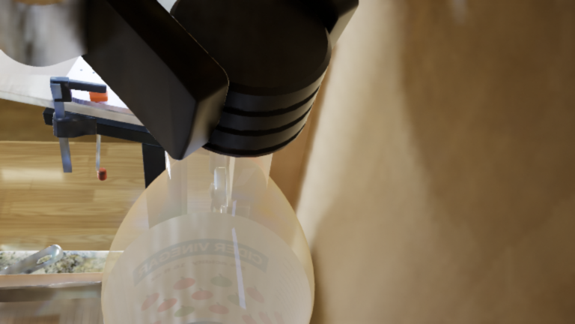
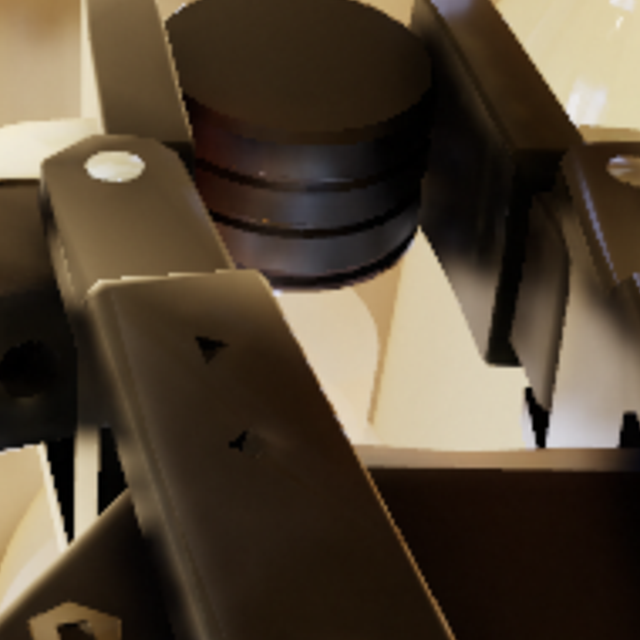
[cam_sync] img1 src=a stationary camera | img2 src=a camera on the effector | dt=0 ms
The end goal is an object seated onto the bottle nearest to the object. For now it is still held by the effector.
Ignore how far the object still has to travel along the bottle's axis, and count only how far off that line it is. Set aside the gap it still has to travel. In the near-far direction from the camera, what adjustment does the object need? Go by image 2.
Move it nearer the camera.

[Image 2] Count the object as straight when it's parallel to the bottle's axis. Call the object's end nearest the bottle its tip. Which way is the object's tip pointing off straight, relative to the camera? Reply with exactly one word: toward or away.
toward

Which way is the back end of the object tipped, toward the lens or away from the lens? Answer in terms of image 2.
Away from the lens
